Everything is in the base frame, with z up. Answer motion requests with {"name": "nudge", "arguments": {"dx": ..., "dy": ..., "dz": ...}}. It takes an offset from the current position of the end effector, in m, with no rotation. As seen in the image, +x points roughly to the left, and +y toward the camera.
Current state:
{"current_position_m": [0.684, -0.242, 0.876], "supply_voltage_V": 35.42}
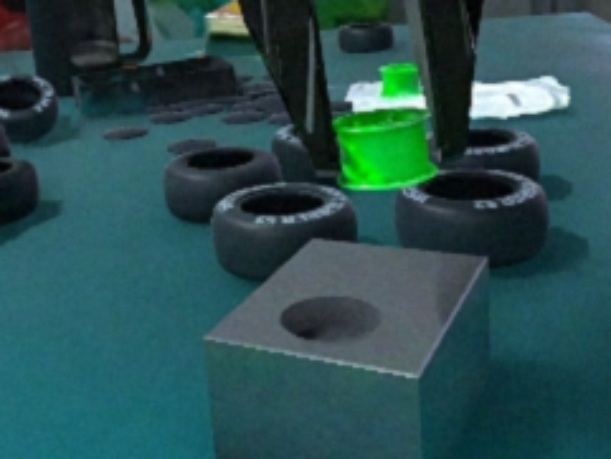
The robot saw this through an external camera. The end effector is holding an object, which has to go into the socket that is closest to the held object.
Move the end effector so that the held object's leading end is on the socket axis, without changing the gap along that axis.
{"name": "nudge", "arguments": {"dx": 0.013, "dy": -0.001, "dz": 0.000}}
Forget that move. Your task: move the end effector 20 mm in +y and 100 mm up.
{"name": "nudge", "arguments": {"dx": 0.000, "dy": 0.020, "dz": 0.100}}
